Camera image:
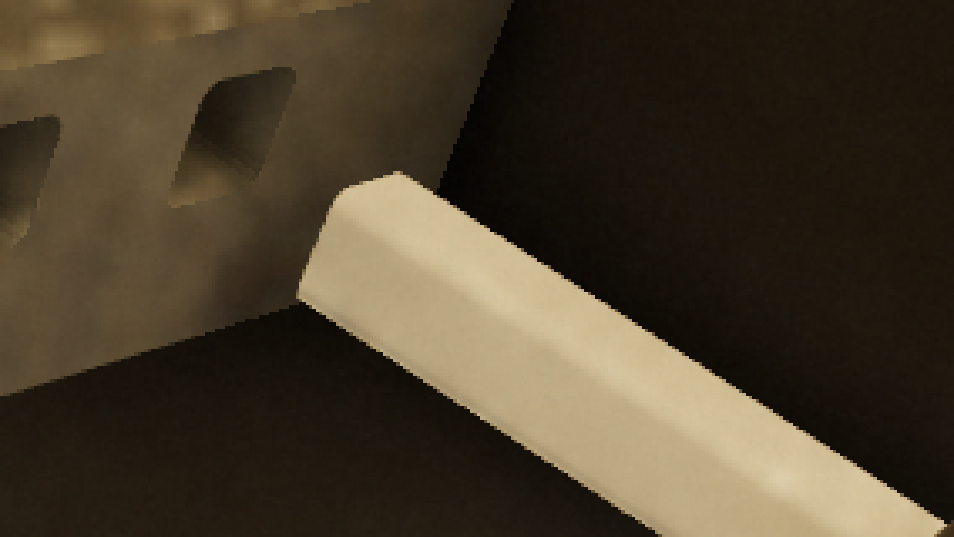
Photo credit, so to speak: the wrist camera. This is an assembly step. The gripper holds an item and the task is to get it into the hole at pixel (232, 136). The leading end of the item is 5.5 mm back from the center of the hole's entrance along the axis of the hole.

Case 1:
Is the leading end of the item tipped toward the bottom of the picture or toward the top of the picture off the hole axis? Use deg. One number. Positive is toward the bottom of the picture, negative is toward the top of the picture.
1
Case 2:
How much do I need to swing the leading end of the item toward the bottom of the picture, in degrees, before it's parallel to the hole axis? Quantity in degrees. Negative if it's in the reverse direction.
-1
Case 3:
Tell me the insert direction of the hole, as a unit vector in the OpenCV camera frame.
[-0.82, -0.55, 0.17]
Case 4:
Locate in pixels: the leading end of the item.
[351, 235]
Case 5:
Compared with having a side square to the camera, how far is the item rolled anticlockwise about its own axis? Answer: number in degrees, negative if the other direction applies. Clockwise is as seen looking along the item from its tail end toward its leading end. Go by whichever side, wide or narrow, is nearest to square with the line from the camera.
27
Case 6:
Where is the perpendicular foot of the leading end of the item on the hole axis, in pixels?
[314, 192]
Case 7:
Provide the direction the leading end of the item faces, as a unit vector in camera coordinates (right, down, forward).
[-0.83, -0.54, 0.12]
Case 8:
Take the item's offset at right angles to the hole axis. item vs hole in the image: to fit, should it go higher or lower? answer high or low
high
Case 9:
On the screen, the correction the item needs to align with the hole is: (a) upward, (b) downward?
(a) upward
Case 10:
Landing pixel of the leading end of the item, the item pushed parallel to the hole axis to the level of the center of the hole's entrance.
[271, 181]
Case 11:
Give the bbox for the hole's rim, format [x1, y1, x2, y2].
[161, 62, 302, 211]
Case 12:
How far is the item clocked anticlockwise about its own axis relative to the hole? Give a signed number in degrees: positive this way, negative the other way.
-2
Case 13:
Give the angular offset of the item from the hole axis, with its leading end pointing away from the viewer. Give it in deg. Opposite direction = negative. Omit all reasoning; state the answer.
-3
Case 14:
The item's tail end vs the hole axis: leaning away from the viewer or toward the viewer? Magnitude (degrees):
3° away
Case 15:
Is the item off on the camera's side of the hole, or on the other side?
the other side
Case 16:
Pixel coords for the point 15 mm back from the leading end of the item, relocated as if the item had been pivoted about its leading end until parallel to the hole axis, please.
[572, 387]
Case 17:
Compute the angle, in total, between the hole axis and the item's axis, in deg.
3
